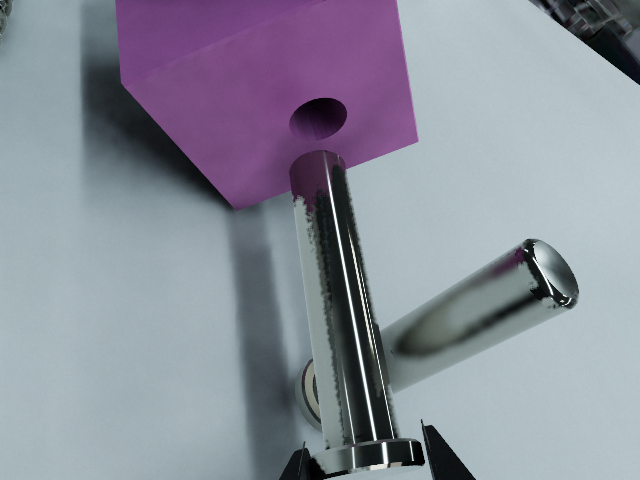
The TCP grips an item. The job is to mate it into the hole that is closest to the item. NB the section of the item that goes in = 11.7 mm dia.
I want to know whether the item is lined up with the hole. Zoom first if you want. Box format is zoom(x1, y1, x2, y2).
zoom(110, 30, 450, 370)
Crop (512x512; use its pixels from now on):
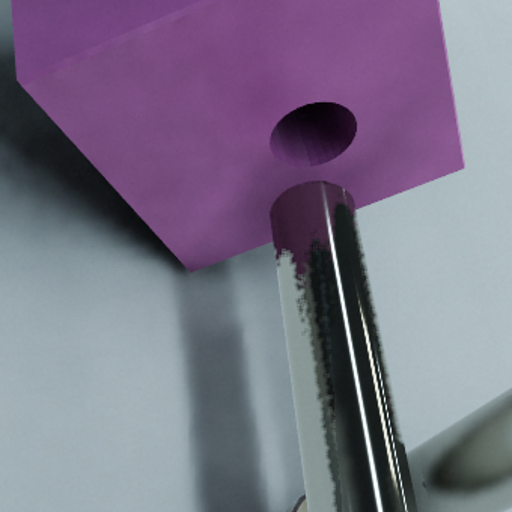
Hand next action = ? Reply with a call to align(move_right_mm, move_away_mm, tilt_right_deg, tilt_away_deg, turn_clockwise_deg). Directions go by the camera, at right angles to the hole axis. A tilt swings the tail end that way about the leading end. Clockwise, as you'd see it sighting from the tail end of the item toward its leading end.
align(3.2, -3.9, 6, 3, 0)
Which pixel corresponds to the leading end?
(311, 205)
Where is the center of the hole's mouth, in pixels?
(313, 136)
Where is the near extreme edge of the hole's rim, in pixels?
(304, 105)
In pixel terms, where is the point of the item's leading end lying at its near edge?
(302, 177)
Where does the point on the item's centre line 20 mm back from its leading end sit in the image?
(332, 330)
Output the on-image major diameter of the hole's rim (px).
90
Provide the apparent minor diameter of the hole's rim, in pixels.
61
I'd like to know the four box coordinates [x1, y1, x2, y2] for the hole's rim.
[270, 101, 357, 167]
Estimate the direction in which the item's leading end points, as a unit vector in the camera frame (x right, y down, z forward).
[-0.13, -0.85, 0.51]
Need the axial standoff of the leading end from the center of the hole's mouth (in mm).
8.1
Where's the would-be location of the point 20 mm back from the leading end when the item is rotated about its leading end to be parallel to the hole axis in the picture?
(349, 329)
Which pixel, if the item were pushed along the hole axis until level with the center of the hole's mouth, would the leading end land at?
(297, 161)
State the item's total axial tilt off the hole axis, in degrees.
6
